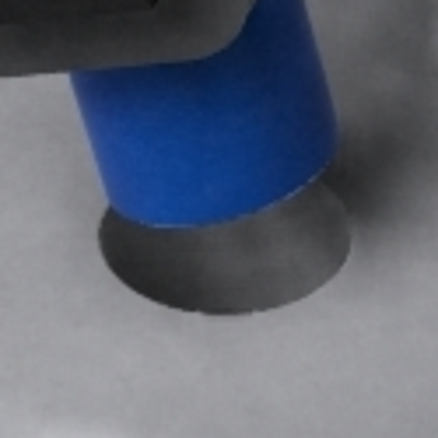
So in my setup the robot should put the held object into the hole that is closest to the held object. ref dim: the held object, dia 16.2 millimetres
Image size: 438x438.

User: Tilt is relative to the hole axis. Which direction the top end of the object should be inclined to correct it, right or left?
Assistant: It should be inclined to the right.

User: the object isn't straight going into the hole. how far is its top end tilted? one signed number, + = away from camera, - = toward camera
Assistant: +8°

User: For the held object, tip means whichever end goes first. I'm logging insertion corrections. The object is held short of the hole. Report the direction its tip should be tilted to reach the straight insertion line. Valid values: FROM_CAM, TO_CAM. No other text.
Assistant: FROM_CAM

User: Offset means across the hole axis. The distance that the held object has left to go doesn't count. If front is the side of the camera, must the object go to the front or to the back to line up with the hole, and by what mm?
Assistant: To the back, 0.7 mm.

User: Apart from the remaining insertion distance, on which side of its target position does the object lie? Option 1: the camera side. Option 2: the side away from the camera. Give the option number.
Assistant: 1
